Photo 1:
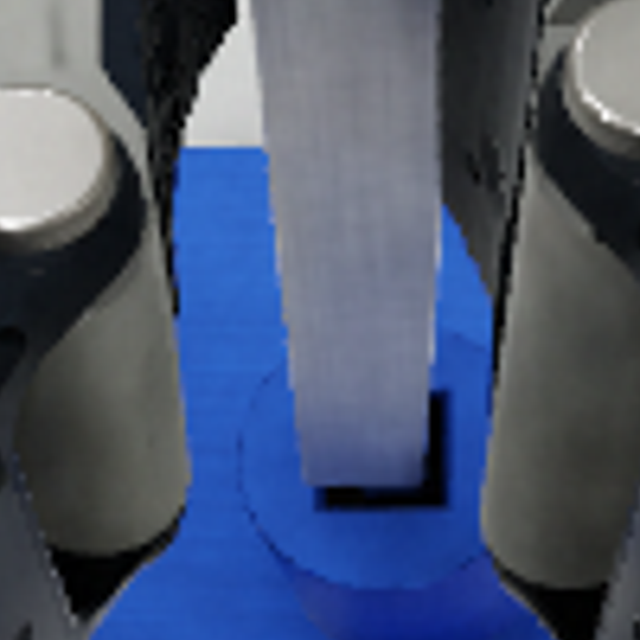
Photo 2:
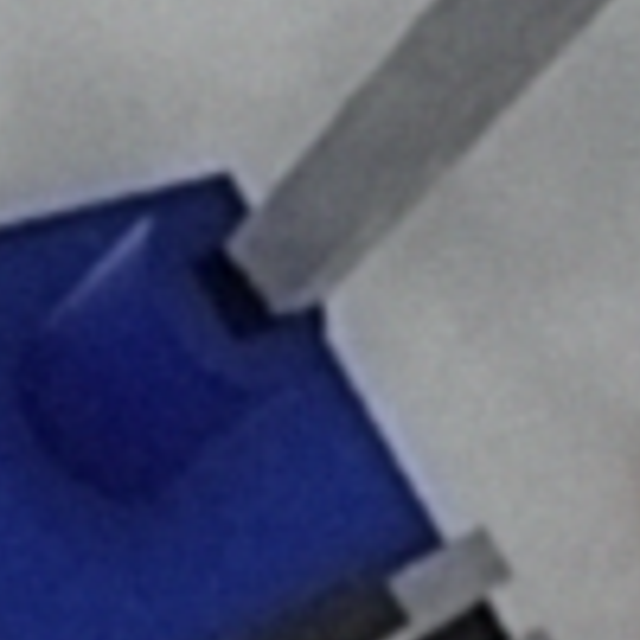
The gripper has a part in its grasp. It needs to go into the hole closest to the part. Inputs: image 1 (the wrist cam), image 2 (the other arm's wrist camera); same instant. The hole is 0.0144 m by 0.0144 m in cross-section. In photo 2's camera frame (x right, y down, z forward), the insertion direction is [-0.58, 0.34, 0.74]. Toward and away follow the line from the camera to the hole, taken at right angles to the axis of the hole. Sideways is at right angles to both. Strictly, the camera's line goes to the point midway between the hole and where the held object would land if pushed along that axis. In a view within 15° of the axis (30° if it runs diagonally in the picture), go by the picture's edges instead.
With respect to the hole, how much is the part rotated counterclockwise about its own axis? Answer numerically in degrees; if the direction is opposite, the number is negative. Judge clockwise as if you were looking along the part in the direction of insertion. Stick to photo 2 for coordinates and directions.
2
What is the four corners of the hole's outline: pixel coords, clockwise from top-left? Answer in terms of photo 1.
(324, 395), (447, 392), (446, 507), (319, 509)
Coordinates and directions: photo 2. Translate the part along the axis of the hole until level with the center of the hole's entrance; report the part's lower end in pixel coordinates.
(247, 298)
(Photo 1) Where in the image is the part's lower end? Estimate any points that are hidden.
(362, 431)
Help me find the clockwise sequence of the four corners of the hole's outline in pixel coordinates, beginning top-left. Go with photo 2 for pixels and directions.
(185, 256), (246, 239), (294, 320), (235, 341)
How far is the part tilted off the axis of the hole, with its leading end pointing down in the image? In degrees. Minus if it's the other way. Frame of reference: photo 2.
6
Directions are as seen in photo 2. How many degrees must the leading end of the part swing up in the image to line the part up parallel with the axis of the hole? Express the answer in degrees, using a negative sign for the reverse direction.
6
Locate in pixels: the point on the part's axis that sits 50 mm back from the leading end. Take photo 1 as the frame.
(359, 273)
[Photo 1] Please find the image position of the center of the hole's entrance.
(384, 450)
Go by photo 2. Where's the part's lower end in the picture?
(276, 272)
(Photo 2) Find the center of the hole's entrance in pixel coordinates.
(241, 289)
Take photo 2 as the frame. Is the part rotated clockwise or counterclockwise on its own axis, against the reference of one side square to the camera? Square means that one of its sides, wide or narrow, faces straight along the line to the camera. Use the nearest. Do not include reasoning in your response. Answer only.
clockwise
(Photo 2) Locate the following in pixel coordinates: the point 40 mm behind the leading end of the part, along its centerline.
(442, 88)
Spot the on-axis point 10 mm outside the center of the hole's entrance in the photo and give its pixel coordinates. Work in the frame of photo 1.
(375, 423)
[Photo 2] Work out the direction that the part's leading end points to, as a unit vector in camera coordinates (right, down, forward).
[-0.54, 0.44, 0.72]
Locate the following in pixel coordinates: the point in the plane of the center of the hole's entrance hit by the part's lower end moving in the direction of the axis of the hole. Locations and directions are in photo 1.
(369, 451)
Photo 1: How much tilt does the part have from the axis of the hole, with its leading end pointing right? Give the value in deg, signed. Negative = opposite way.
-5
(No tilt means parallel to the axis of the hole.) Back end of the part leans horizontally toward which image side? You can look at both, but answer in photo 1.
Right
